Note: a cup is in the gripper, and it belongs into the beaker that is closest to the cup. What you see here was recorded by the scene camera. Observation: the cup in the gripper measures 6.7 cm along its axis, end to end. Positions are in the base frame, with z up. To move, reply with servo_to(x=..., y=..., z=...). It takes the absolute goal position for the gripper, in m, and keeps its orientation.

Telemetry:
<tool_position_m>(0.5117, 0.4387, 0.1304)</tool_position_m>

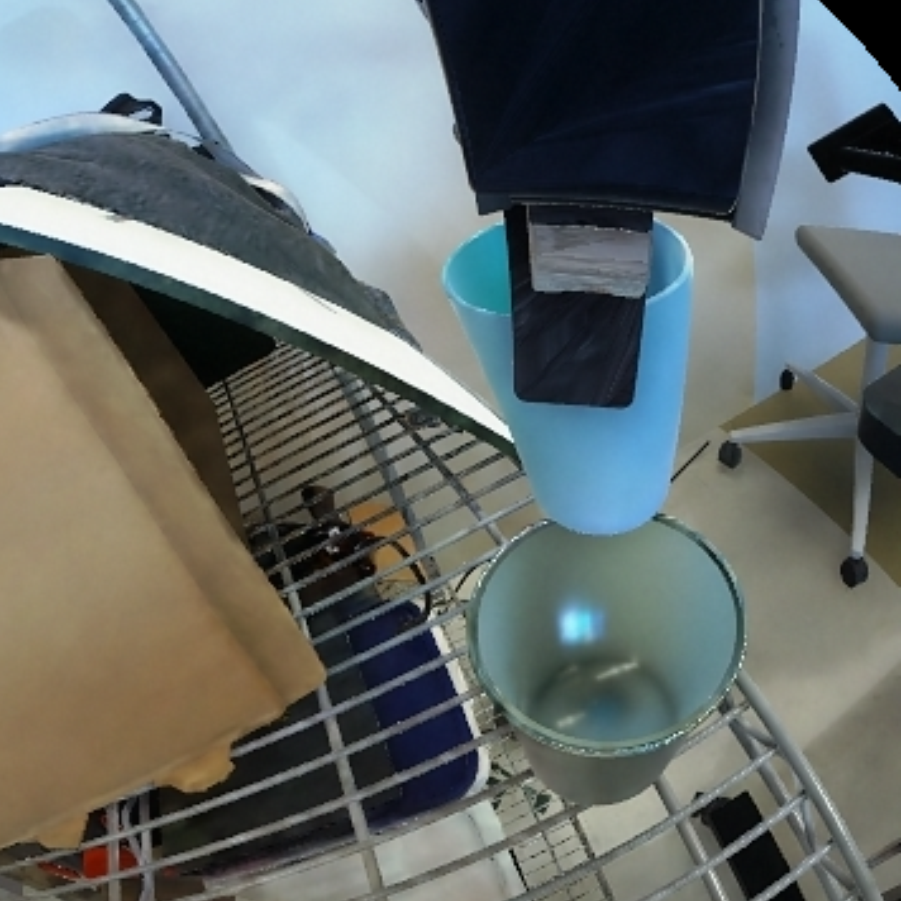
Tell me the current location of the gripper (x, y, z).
(0.5117, 0.4387, 0.1304)
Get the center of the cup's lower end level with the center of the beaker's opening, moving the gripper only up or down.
servo_to(x=0.5117, y=0.4387, z=0.1198)
